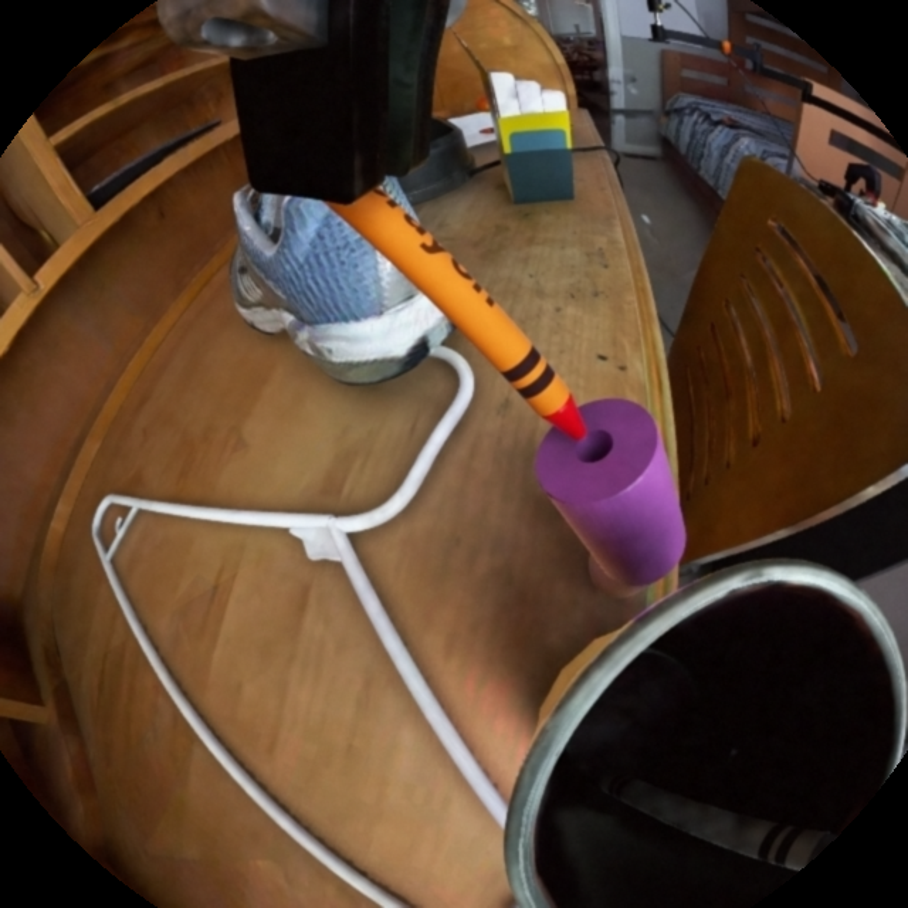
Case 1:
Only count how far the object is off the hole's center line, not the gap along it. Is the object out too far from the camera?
Yes
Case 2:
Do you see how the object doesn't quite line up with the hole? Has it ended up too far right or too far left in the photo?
It's ended up too far left.
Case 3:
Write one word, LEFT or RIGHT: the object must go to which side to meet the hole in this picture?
RIGHT
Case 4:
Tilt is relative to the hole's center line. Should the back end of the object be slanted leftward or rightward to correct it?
It should be slanted rightward.
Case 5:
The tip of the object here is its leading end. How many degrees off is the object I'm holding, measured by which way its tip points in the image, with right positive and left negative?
8°
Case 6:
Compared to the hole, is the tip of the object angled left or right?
Right.
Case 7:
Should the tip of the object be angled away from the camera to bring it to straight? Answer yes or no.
yes
